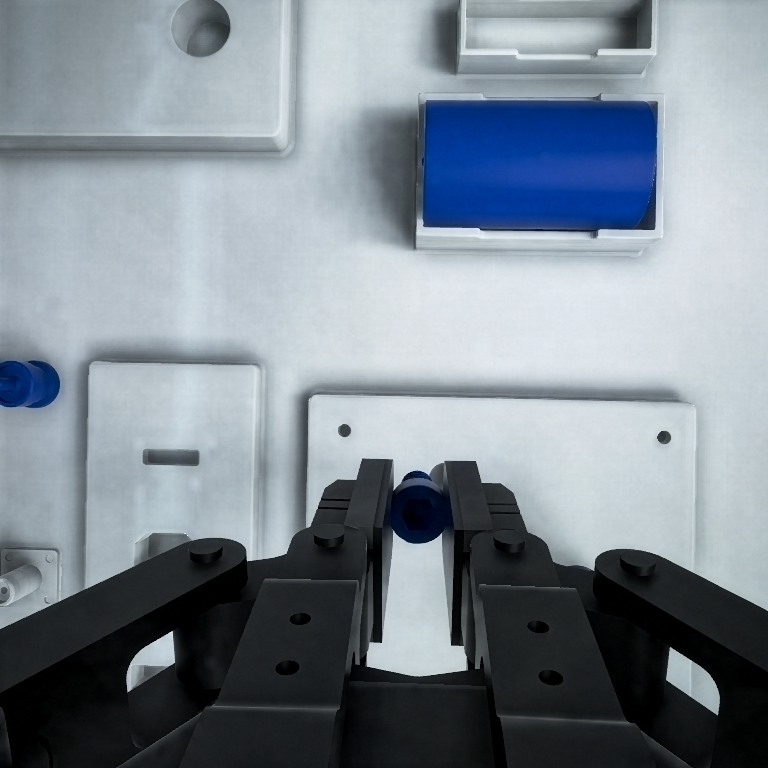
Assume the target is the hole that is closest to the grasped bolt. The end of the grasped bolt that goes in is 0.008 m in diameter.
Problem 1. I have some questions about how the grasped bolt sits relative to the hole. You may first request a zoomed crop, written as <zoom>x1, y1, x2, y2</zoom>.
<zoom>330, 410, 470, 550</zoom>
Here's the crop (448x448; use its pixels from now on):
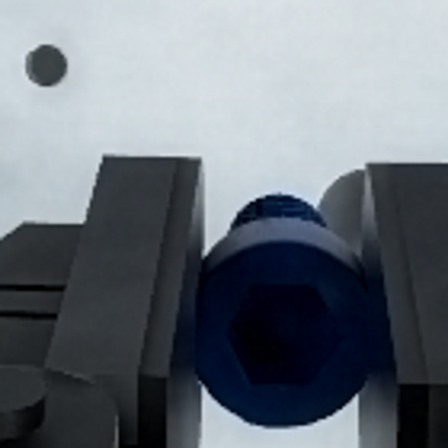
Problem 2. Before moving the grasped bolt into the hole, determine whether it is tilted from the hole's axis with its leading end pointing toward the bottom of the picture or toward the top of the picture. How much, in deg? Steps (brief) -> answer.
Leading end at [278, 244]
20 mm back along its center line: [281, 305]
If it were straight, that would be at [278, 284]
The difference has a component of 21.3 px toward the bottom of the picture
At about 14.53 px/mm, that's 21.3 / 14.53 = 1.5 mm
Its tail end leans asin(1.5 / 20) = 4° that way, so its leading end points toward the top of the picture
Answer: Up, 4°
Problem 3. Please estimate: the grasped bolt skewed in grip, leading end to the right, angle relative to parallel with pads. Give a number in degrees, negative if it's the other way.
-1
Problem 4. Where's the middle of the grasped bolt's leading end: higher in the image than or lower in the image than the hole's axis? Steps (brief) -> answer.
Leading end at [278, 244], hole at [366, 220]
Gap along the axis ≈ 26.6 mm
Pushed straight in, it lands at [277, 203]
Its miss has a component of 16.1 px toward the top of the picture
Scale that way ≈ 11.21 px/mm
Offset = 16.1 / 11.21 = 1.4 mm
Answer: Higher
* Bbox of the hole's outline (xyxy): [315, 171, 415, 269]
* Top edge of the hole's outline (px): [366, 170]
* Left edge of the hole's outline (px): [315, 220]
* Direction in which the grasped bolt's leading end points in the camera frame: [0.04, -0.07, 1.00]
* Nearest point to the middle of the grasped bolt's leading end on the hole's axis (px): [380, 263]
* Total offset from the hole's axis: 8.0 mm
